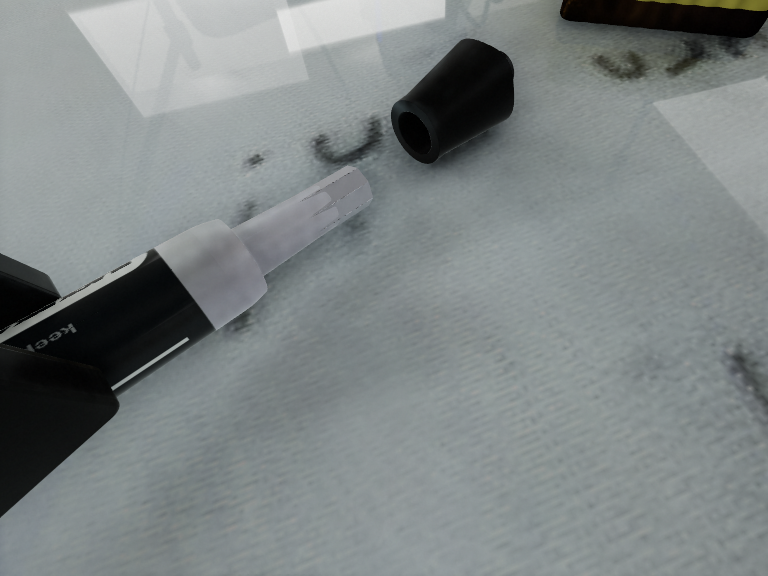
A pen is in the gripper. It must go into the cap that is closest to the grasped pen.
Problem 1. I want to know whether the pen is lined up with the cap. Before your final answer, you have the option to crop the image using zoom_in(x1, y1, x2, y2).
zoom_in(180, 60, 500, 380)
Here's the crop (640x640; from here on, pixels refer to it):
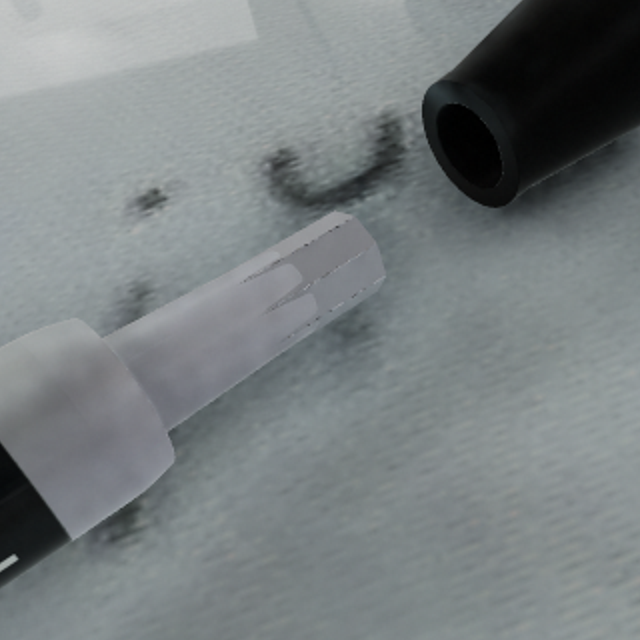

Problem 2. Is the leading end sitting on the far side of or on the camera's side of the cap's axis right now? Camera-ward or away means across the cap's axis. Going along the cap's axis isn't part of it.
Camera's side

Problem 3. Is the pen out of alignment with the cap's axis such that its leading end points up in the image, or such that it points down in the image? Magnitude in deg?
Down, 5°

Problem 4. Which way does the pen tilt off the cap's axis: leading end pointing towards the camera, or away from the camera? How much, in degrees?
Away, 7°

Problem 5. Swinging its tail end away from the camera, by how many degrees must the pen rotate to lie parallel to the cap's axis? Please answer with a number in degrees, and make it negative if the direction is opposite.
7

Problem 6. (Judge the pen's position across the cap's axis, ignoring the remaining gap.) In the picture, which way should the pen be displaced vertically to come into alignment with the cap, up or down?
Up

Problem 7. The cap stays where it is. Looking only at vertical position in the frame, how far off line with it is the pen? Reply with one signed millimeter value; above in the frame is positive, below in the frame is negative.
-1.6 mm

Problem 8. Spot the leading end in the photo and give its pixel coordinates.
x=356, y=251

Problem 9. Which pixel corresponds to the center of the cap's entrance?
x=468, y=147

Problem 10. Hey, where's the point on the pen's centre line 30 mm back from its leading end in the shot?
x=99, y=408

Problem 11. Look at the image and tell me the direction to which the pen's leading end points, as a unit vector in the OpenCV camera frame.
[0.72, -0.56, 0.40]

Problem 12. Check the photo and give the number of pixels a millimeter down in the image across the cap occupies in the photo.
9.3

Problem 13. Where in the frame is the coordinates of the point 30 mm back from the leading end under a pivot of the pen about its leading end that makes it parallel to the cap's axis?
x=116, y=435

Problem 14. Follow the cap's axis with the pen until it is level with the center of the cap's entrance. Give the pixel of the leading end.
x=486, y=152
